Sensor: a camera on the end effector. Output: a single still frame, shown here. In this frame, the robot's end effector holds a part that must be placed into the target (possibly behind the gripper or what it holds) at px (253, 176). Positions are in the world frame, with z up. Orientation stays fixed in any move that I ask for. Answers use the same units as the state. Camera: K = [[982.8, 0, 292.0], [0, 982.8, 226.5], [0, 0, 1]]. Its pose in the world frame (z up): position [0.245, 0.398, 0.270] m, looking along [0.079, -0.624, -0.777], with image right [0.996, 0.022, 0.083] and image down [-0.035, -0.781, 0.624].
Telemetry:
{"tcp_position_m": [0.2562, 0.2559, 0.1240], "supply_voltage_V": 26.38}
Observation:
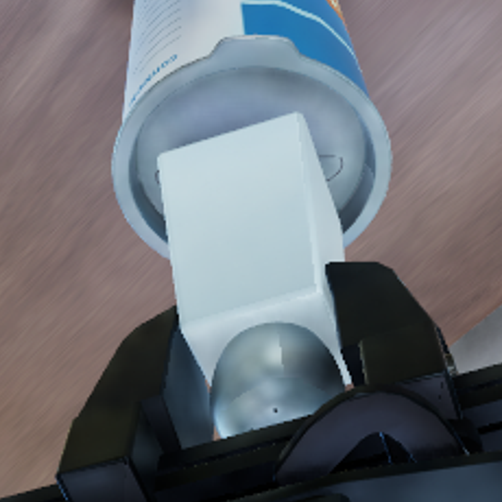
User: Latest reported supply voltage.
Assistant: 26.38 V

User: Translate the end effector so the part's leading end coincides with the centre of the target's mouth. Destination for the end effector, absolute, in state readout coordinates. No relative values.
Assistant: [0.2566, 0.2586, 0.1219]
